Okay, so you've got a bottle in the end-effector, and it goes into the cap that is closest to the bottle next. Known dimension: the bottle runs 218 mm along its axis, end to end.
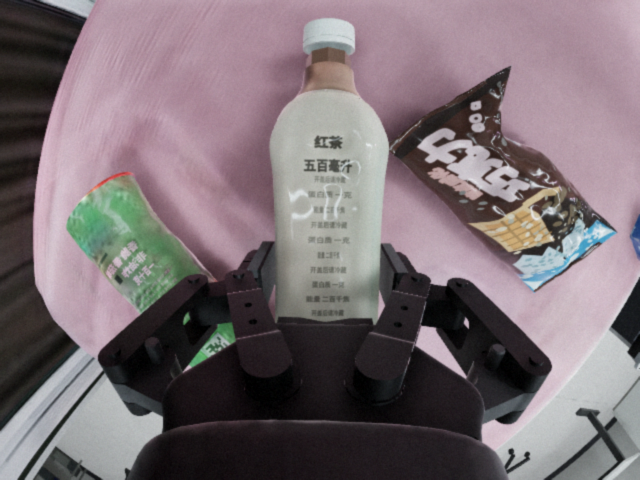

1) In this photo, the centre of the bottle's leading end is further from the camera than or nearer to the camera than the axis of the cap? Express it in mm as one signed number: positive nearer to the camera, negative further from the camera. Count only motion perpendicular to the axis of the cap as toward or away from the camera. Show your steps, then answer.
Leading end at (328, 58), cap at (329, 50)
Gap along the axis ≈ 7.1 mm
Pushed straight in, it lands at (328, 48)
Its miss has a component of 2.1 px nearer to the camera
Scale that way ≈ 0.57 px/mm
Offset = 2.1 / 0.57 = 3.7 mm
So: 3.7

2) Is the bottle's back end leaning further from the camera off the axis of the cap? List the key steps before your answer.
If it were straight, the bottle would be seen about 71° from end-on
It's seen about 57° from end-on
Its back end leans 71 - 57 = 14° nearer to the camera, so its leading end points further from the camera
So: No
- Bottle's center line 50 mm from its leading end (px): (328, 136)
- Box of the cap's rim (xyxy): [306, 42, 351, 57]
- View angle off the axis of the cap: 69°
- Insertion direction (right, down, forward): [0.01, -0.95, -0.30]
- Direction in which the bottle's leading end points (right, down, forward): [0.01, -1.00, -0.07]
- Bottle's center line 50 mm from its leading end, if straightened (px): (327, 140)
